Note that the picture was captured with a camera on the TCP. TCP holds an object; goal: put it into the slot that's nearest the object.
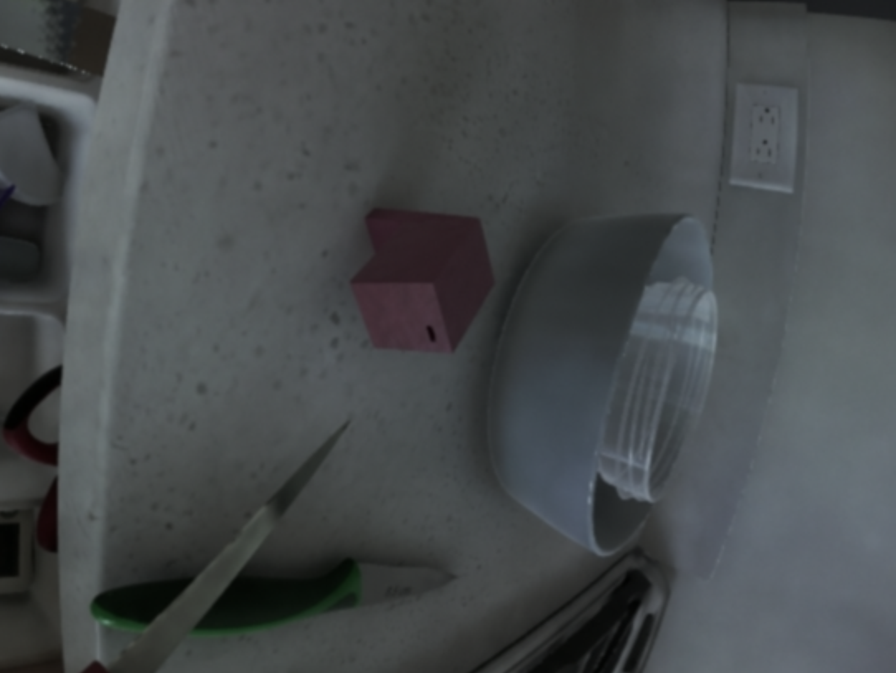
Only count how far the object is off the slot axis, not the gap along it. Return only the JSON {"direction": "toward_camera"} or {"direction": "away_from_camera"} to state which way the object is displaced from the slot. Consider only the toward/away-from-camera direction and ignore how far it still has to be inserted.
{"direction": "away_from_camera"}

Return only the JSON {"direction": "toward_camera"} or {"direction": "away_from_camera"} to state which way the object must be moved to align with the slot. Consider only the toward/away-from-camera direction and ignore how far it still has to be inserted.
{"direction": "toward_camera"}

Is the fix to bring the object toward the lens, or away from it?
Toward the lens, 5.1 mm.

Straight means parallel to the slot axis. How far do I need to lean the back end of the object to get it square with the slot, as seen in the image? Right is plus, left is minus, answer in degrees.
3°

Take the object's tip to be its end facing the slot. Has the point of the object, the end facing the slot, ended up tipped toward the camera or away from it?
Toward the camera

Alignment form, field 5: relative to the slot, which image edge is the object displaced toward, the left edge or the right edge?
Left edge
